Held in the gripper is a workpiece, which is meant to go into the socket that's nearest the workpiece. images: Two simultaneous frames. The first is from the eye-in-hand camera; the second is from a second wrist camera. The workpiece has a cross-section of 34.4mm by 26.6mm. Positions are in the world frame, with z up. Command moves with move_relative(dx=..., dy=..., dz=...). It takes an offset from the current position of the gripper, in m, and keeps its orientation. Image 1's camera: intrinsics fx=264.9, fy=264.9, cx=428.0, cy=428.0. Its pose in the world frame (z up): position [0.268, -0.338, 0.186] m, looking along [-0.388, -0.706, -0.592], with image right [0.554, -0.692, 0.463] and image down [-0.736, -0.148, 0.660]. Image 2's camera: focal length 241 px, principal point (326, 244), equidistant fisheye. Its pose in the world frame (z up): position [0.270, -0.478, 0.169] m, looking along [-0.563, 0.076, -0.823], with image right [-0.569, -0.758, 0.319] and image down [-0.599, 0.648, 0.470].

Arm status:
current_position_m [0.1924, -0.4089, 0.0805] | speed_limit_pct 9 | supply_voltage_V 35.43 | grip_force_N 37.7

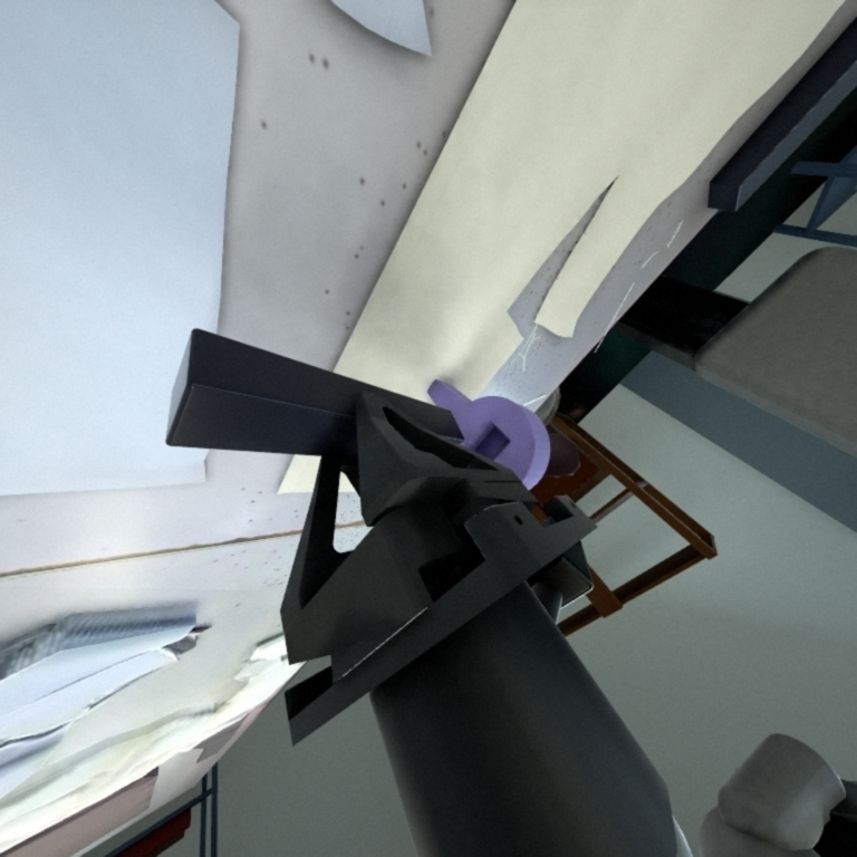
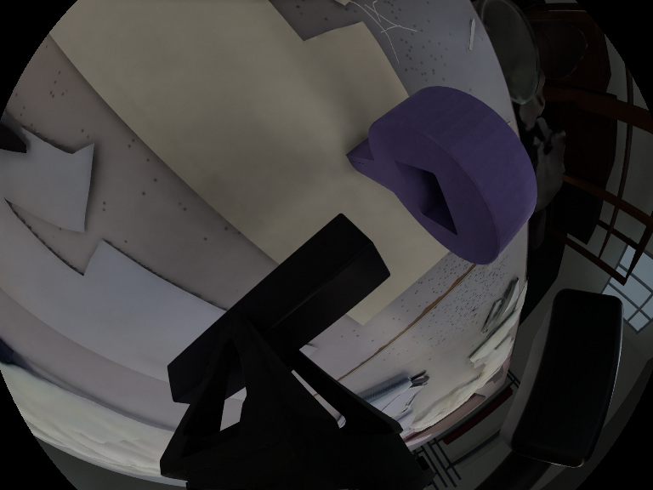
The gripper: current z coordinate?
0.0805 m

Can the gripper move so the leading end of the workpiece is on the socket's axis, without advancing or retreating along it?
move_relative(dx=0.0090, dy=0.0000, dz=0.0132)
